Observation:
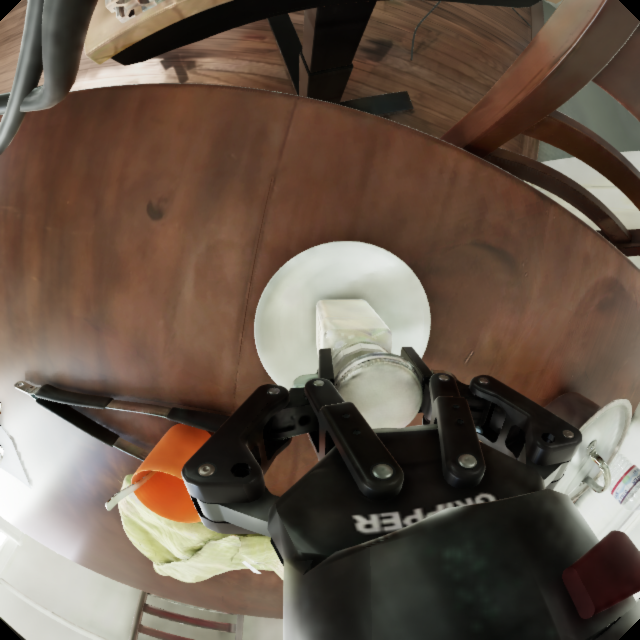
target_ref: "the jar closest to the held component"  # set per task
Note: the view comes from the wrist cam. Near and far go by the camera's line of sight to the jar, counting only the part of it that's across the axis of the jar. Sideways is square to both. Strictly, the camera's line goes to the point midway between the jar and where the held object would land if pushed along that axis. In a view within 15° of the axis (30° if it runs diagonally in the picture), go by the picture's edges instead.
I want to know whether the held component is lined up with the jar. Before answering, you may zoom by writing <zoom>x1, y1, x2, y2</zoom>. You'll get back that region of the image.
<zoom>260, 280, 430, 450</zoom>
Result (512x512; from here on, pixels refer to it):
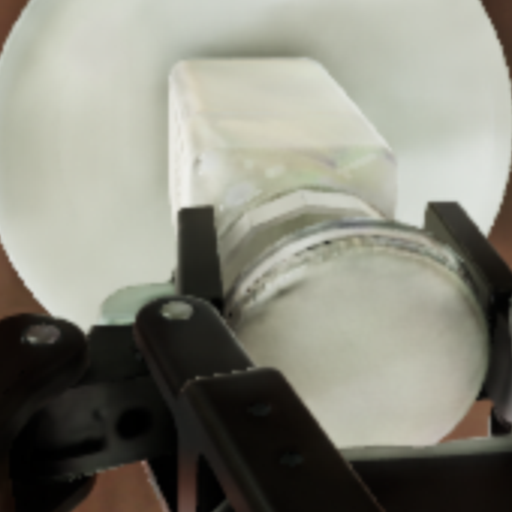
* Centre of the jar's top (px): (313, 302)
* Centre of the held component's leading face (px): (348, 339)
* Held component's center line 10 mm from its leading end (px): (359, 374)
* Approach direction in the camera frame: [-0.06, -0.31, 0.95]
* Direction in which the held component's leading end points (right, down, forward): [0.00, -0.32, 0.95]
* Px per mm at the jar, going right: 5.6
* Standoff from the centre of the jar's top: 17.4 mm
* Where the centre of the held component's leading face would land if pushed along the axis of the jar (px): (326, 288)
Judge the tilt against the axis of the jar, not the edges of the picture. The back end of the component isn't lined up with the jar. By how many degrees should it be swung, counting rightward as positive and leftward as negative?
+3°
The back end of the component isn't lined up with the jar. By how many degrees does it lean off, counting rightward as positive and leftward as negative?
-3°
